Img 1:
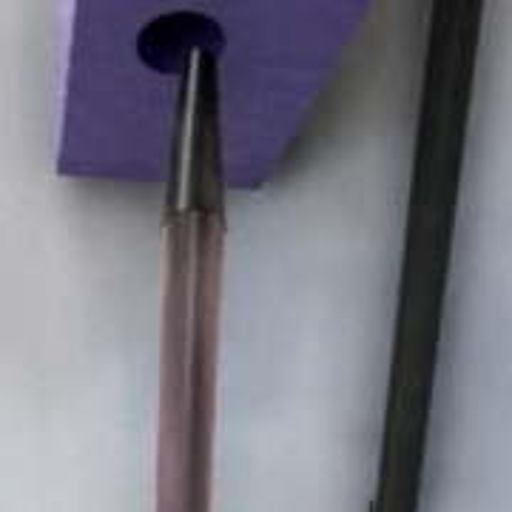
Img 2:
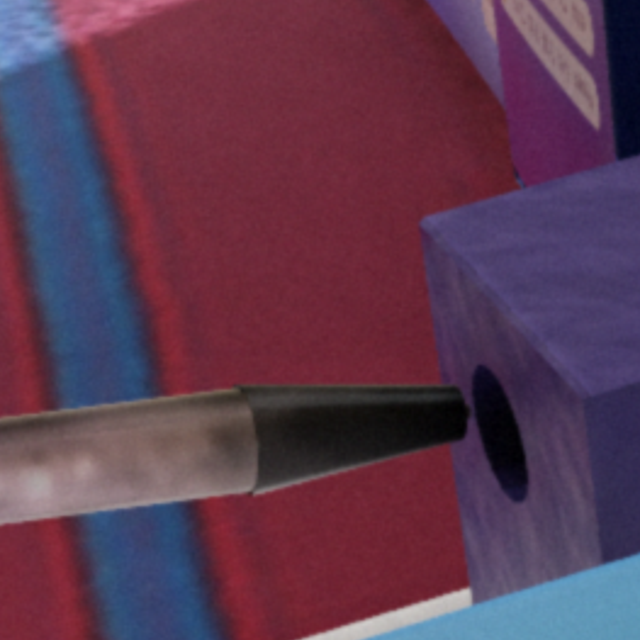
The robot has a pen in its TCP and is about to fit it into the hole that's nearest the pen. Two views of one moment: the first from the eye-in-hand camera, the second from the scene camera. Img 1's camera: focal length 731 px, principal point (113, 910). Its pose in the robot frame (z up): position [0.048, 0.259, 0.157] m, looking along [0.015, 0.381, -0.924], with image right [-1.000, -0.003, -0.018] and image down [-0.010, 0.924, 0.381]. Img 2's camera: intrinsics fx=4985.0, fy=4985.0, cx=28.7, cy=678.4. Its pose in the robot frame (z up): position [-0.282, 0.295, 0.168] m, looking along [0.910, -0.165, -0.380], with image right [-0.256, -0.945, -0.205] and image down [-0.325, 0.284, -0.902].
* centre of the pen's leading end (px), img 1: (199, 53)
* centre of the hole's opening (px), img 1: (180, 45)
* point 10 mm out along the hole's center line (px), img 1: (177, 158)
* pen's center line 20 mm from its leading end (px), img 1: (192, 261)
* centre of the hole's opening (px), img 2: (499, 434)
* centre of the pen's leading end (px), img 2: (471, 410)
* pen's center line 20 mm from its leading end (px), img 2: (202, 445)
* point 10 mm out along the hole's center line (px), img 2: (370, 472)
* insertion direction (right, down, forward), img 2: [0.94, -0.28, 0.16]
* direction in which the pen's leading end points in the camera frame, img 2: [0.97, -0.13, 0.21]
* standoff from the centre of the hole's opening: 2.4 mm
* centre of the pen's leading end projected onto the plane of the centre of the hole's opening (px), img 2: (502, 401)
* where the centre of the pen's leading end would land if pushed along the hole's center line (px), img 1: (200, 24)
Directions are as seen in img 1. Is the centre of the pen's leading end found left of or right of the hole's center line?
right
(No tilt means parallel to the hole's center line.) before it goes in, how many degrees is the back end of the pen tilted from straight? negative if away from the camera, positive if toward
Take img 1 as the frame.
+9°
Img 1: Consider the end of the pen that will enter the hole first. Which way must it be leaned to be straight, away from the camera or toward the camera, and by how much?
Toward the camera, 9°
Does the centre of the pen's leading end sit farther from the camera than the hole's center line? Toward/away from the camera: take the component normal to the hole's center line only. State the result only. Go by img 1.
no
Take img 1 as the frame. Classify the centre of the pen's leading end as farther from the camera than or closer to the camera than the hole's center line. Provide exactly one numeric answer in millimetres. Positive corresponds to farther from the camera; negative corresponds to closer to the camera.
-3.1
